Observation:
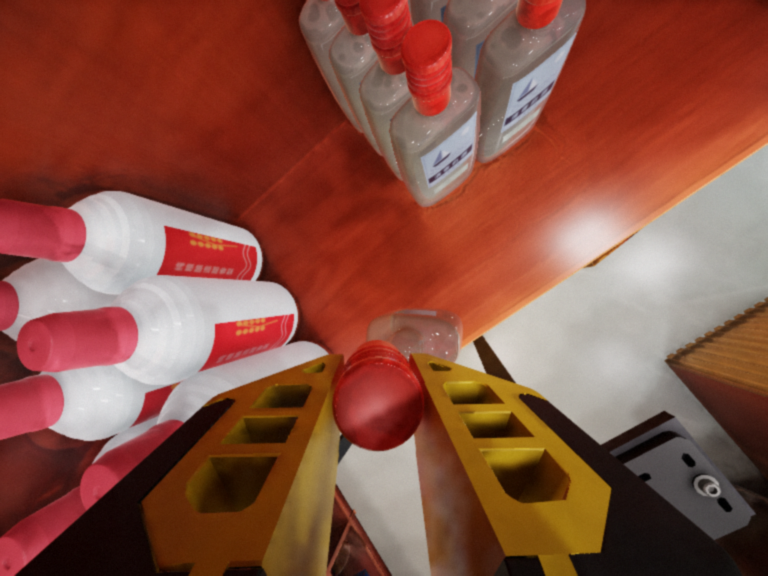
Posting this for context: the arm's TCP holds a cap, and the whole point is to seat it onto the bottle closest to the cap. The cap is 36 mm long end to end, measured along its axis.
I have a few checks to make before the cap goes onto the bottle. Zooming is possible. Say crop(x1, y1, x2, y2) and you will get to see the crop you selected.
crop(270, 280, 460, 470)
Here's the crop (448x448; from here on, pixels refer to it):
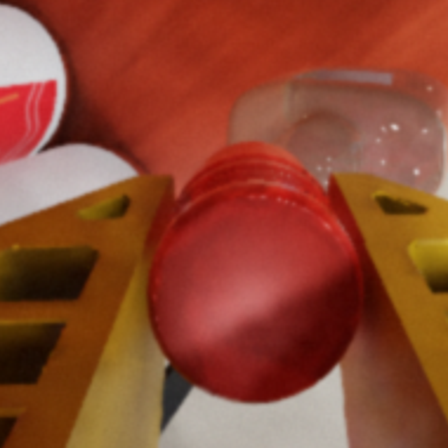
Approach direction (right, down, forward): [0.24, 0.02, 0.97]
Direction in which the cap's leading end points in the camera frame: [-0.03, 0.03, 1.00]
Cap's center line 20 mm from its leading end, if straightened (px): (211, 247)
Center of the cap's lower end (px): (252, 207)

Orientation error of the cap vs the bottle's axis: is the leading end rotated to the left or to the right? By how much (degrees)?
16° left

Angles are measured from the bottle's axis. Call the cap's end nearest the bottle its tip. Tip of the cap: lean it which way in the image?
Right
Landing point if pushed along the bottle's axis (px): (292, 168)
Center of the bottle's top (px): (300, 178)
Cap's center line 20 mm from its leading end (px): (253, 247)

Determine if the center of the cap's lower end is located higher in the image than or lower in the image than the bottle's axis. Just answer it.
Higher

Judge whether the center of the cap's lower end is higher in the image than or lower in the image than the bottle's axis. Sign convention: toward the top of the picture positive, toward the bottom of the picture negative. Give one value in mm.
2
